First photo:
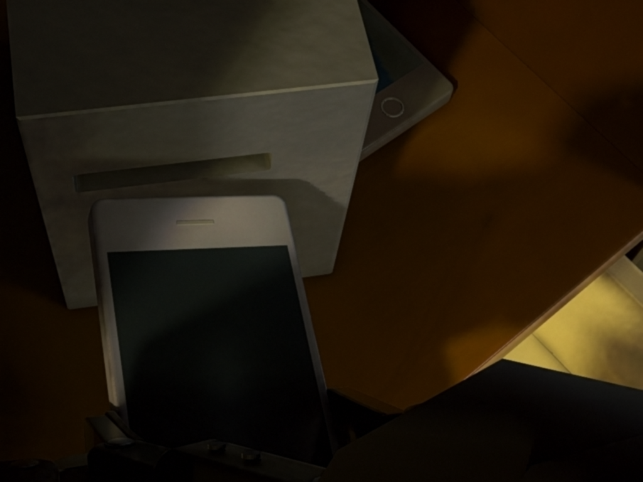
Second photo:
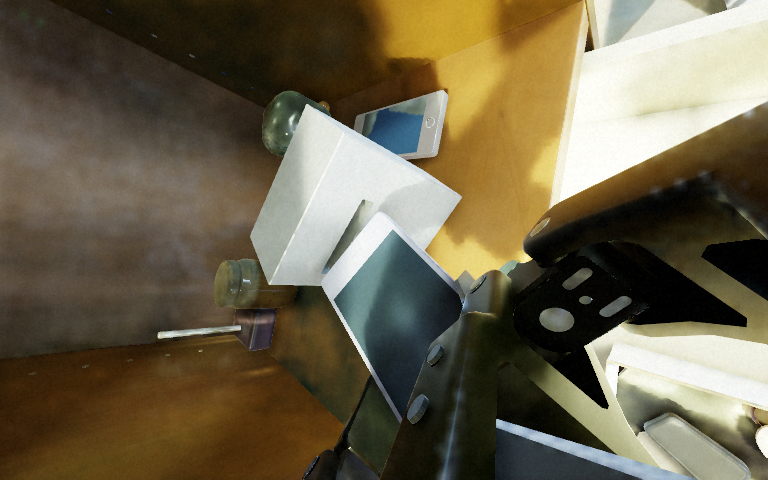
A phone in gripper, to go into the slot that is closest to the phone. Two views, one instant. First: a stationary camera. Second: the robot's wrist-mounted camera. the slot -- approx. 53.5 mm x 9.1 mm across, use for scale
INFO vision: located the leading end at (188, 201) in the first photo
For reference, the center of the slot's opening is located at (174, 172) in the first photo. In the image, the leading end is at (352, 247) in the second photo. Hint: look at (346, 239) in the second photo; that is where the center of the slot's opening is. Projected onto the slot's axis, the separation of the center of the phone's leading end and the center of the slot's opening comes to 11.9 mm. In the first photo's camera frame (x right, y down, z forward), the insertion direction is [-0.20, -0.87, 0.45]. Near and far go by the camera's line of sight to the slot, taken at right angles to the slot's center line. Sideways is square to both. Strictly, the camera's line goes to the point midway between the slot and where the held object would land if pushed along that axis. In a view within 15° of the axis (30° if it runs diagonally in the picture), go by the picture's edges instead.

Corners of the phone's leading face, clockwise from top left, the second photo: (378, 209), (386, 215), (329, 282), (319, 280)

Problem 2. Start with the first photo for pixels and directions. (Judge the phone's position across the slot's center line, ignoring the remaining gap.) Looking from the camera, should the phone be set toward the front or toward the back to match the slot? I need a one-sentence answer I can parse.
It should be set toward the back.

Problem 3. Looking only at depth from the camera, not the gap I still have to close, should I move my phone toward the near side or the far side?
Toward the far side.

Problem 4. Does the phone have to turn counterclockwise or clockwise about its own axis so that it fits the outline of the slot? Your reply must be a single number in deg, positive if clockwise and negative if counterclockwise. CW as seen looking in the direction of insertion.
-13.2

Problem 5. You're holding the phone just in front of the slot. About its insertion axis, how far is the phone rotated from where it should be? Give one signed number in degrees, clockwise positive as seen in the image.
+13.2°
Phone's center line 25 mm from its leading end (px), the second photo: (376, 278)
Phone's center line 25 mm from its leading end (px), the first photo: (203, 286)
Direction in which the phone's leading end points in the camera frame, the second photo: [-0.53, -0.57, 0.62]
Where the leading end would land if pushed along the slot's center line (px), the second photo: (343, 235)
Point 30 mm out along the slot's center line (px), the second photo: (372, 273)
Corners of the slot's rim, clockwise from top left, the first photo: (71, 175), (272, 152), (270, 169), (75, 192)
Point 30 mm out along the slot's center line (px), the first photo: (189, 270)
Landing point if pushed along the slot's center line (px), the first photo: (182, 163)

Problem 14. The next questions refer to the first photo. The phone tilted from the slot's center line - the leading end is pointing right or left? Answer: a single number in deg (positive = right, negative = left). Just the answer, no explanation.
-0.6

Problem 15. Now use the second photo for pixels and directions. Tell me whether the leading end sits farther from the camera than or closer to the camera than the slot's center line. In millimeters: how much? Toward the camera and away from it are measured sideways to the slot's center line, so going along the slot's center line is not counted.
4.5 mm closer
